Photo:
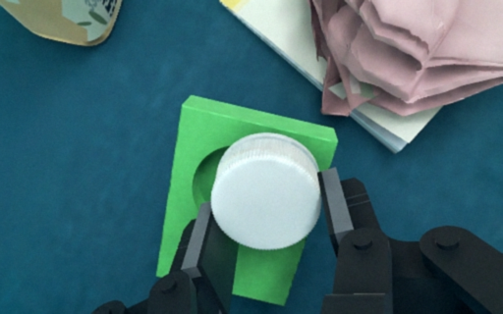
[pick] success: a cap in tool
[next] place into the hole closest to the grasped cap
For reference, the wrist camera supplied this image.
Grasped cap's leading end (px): (267, 180)
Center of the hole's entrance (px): (241, 192)
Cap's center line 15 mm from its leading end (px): (265, 201)
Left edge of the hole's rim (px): (191, 183)
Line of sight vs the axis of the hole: 28.2 deg
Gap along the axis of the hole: 6 mm
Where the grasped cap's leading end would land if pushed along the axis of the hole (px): (268, 174)

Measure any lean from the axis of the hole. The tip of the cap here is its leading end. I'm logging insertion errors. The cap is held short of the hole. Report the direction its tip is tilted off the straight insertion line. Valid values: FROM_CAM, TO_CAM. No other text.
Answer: TO_CAM

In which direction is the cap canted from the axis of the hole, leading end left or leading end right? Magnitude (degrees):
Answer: Left, 0.9 deg

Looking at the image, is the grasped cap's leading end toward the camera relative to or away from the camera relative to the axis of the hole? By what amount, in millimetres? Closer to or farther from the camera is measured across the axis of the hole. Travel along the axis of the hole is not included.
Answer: Toward, 10 mm

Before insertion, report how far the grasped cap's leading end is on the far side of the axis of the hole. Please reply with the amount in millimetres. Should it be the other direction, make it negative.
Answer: -10
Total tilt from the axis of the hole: 2.2 deg
